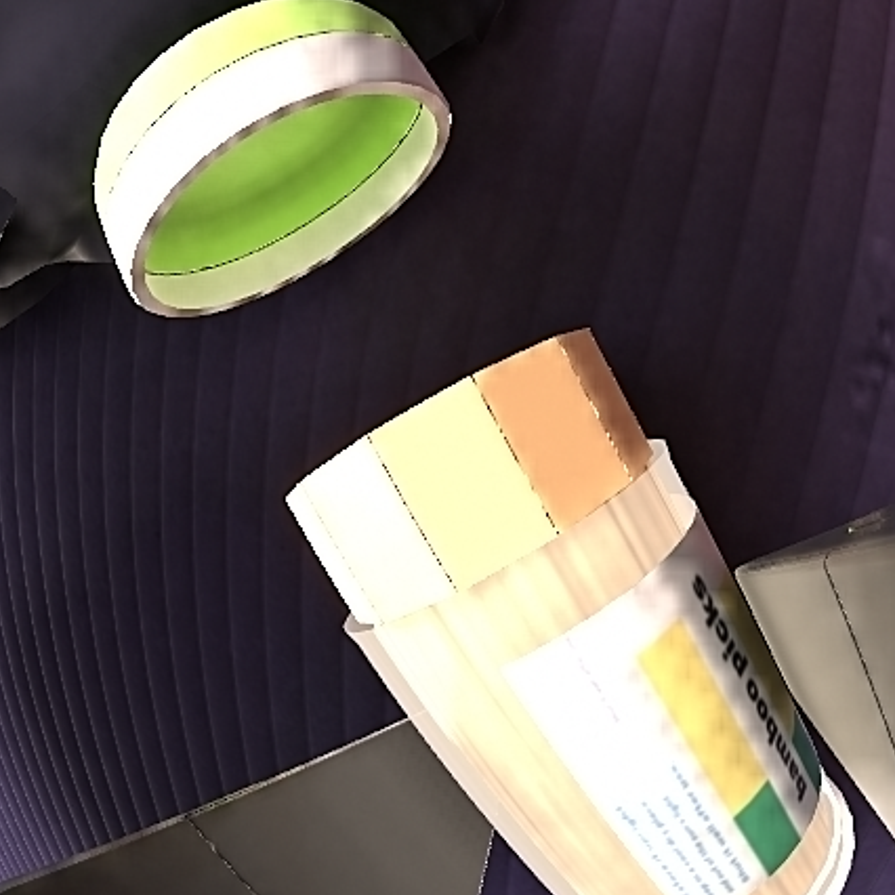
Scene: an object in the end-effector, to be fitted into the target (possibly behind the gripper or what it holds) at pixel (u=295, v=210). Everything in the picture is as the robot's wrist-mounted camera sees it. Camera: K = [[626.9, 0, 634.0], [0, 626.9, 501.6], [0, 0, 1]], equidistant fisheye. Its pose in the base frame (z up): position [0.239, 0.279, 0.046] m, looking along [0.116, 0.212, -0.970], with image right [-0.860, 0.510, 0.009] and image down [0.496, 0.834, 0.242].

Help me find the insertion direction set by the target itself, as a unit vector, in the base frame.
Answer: [0.00, -1.00, 0.00]

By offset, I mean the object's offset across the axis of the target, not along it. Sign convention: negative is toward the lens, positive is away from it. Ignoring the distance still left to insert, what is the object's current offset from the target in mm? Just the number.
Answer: -1.7

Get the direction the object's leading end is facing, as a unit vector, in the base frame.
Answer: [-0.06, -1.00, -0.01]

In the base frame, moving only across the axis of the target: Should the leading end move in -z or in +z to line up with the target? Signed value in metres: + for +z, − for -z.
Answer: -0.0008

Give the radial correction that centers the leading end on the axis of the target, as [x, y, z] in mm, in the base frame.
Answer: [2.9, 0.0, -0.8]

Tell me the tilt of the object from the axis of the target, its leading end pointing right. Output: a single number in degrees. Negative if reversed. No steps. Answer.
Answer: +3

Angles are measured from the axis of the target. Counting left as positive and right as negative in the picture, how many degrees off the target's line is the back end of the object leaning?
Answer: 3°
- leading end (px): [436, 412]
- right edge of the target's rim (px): [438, 132]
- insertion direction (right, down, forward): [-0.51, -0.83, -0.22]
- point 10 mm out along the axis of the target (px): [329, 273]
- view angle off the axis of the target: 64°
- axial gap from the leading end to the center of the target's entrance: 0.0319 m
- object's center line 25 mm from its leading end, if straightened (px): [551, 590]
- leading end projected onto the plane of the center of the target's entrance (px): [309, 194]
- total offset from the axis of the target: 0.0030 m
